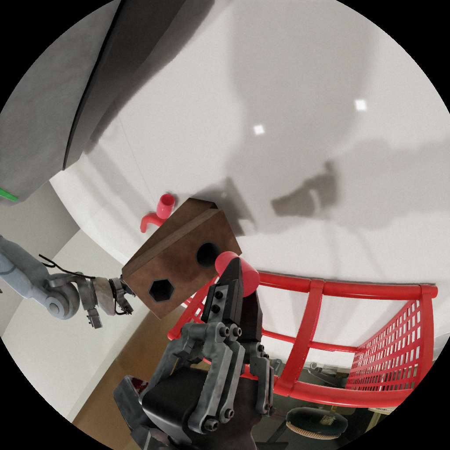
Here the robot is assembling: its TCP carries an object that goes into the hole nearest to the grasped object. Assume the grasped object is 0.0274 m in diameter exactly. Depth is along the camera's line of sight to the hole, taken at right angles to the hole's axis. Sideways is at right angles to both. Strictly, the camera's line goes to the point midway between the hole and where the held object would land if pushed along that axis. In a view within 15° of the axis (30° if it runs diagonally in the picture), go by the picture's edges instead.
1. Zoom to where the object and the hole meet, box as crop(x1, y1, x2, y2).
crop(180, 210, 290, 320)
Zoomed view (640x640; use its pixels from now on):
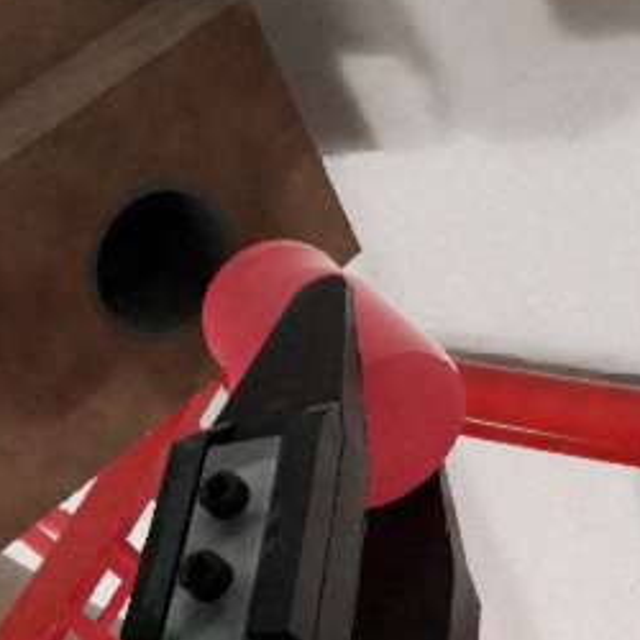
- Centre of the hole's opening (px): (162, 262)
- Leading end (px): (268, 303)
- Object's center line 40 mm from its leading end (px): (383, 432)
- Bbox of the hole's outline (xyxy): [96, 189, 225, 333]
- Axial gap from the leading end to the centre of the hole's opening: 34 mm
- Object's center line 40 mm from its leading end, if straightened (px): (435, 381)
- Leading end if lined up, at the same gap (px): (263, 313)
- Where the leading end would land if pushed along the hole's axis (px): (167, 254)
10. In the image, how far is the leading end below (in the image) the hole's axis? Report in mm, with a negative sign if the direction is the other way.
-2
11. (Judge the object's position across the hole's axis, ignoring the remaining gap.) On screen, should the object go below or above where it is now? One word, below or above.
below
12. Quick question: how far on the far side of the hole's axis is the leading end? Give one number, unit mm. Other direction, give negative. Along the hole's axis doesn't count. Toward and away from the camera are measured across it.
0
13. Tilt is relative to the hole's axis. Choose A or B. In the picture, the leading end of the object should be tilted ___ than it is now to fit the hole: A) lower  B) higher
A
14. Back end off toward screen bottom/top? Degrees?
Toward screen bottom, 14°
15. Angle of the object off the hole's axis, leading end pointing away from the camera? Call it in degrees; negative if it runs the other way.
5
